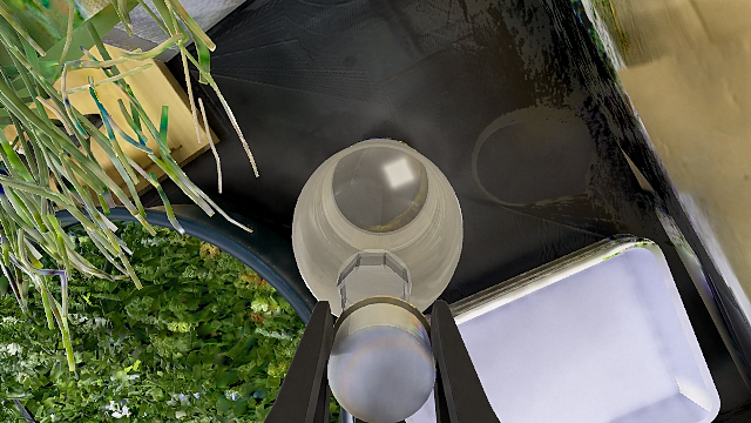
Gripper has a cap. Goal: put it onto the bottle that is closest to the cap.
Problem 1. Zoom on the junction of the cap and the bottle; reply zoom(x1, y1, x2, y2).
zoom(280, 193, 510, 423)
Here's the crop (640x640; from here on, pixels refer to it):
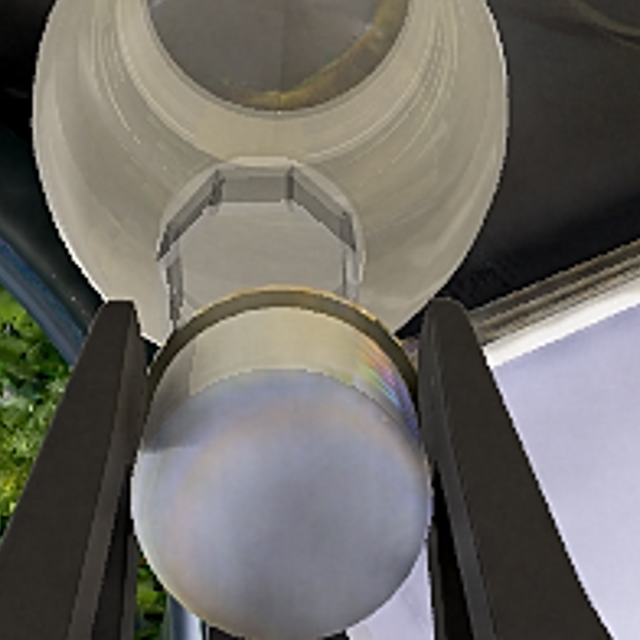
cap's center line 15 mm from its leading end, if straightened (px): [281, 501]
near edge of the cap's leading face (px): [287, 284]
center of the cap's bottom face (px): [282, 425]
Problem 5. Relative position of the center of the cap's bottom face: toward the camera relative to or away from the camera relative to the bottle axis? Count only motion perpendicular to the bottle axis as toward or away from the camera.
away
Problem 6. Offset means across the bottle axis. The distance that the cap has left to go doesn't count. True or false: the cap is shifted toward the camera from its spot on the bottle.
False
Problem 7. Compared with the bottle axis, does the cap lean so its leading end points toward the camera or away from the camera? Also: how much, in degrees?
away, 4°
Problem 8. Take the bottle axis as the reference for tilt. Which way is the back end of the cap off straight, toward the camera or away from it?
Toward the camera, by 4°.
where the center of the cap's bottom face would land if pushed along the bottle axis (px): [282, 386]
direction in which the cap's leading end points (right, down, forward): [0.02, -0.13, 0.99]
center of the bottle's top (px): [258, 298]
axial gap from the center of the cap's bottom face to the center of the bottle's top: 9.0 mm
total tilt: 4°
